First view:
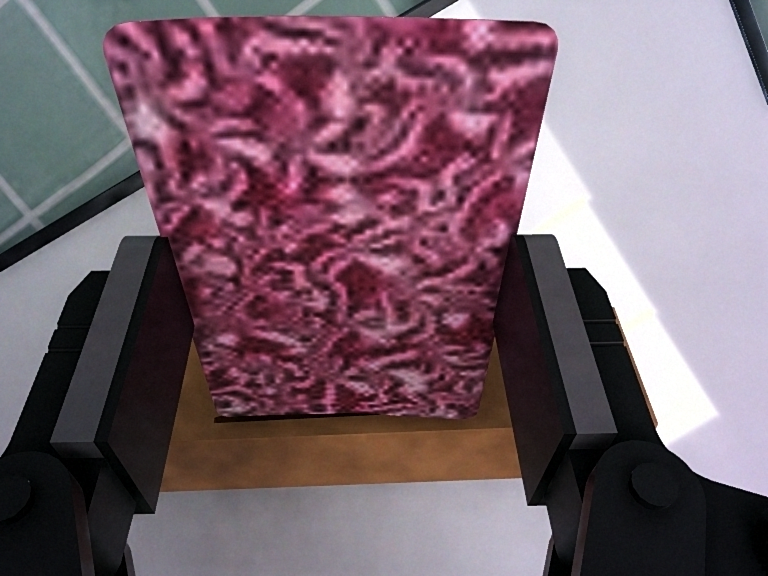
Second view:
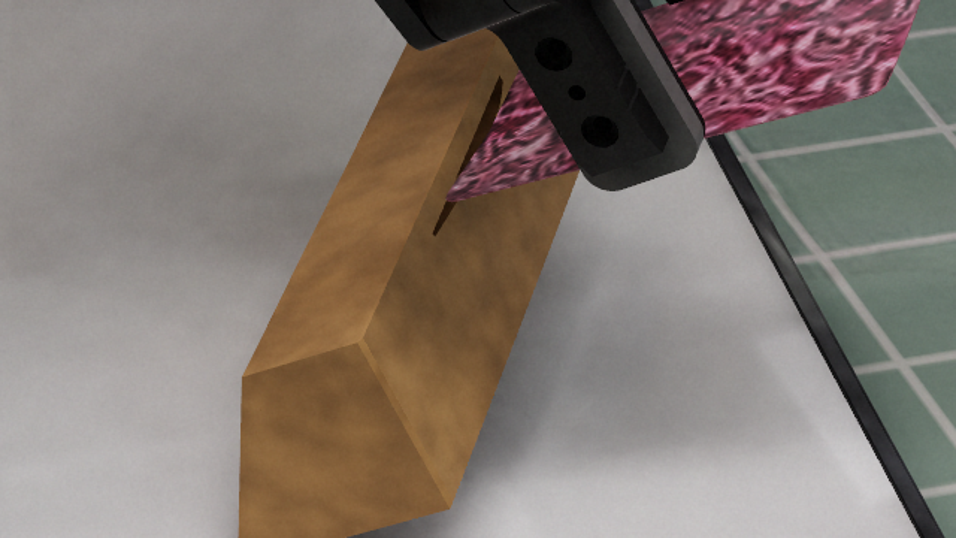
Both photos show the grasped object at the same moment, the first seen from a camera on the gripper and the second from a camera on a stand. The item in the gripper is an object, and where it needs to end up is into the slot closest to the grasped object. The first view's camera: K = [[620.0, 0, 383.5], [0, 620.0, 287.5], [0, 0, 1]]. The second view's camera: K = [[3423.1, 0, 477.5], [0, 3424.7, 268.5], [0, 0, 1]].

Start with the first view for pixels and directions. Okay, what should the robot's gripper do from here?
Swing the object's back end 4.2° left, pivoting on its leading end. Shift the object 2 mm left and 7 mm away from the camera. Then push it straight in.
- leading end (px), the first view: x=348, y=415
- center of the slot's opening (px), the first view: x=337, y=409
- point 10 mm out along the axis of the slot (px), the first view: x=333, y=383
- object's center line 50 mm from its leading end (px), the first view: x=342, y=241
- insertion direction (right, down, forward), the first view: [0.05, 0.70, 0.71]
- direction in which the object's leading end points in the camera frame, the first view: [-0.02, 0.71, 0.71]
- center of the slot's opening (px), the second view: x=472, y=160
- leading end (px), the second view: x=487, y=128
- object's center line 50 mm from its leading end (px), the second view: x=730, y=60
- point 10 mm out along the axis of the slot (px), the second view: x=519, y=145
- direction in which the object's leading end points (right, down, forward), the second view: [-0.86, 0.22, 0.46]
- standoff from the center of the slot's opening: 7 mm
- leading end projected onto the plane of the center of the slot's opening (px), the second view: x=452, y=139
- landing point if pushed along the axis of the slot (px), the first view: x=351, y=433

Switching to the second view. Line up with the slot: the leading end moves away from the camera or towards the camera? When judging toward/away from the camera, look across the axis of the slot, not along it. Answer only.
away

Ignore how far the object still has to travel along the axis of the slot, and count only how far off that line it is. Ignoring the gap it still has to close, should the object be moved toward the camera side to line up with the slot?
No
